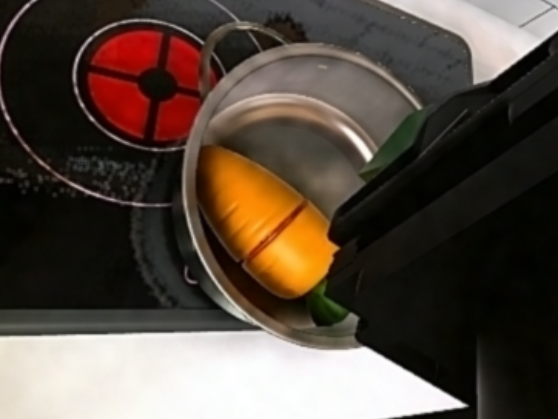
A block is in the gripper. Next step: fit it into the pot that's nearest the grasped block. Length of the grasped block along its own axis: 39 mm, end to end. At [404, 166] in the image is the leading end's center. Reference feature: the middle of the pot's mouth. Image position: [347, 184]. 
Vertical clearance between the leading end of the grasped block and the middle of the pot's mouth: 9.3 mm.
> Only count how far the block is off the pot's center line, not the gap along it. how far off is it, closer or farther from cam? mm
farther, 23.2 mm

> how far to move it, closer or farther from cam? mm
closer, 23.2 mm

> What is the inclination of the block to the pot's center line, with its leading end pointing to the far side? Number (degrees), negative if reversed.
5

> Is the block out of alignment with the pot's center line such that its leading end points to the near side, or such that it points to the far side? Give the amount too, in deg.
Far side, 5°

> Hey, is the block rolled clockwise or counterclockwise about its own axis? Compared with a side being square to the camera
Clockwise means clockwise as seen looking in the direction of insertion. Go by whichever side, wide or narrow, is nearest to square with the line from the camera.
Counterclockwise
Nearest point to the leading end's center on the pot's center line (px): [359, 179]
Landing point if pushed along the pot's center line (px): [392, 171]
